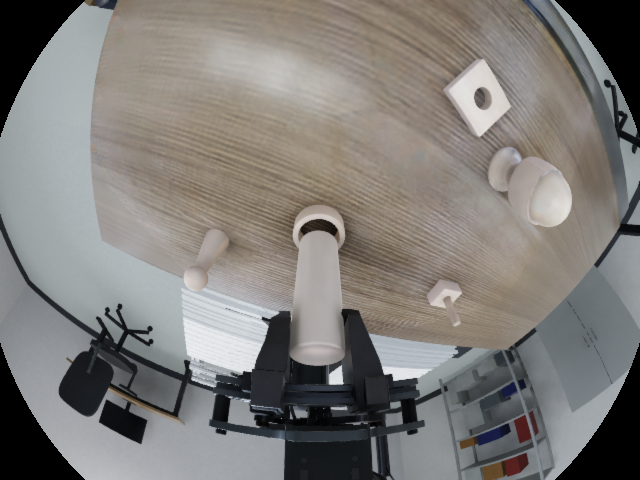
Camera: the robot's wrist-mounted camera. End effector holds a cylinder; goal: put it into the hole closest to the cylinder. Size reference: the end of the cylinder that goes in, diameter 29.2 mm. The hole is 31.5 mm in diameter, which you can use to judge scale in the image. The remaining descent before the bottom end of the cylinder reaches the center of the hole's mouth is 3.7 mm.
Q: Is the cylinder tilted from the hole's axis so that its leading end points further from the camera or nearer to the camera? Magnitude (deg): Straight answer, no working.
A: 2.1 degrees nearer
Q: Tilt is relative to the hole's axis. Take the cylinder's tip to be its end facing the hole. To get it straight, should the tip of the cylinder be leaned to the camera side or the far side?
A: Lean it 2.1° to the far side.
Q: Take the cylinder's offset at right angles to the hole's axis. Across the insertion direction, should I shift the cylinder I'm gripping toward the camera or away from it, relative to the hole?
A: I should shift it toward the camera.
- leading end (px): (318, 245)
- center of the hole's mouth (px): (318, 236)
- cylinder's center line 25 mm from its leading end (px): (318, 268)
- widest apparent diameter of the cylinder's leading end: 38 px
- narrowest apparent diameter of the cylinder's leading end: 29 px
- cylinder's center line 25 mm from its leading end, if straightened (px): (318, 267)
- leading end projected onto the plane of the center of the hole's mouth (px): (318, 242)
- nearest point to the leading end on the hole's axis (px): (318, 239)
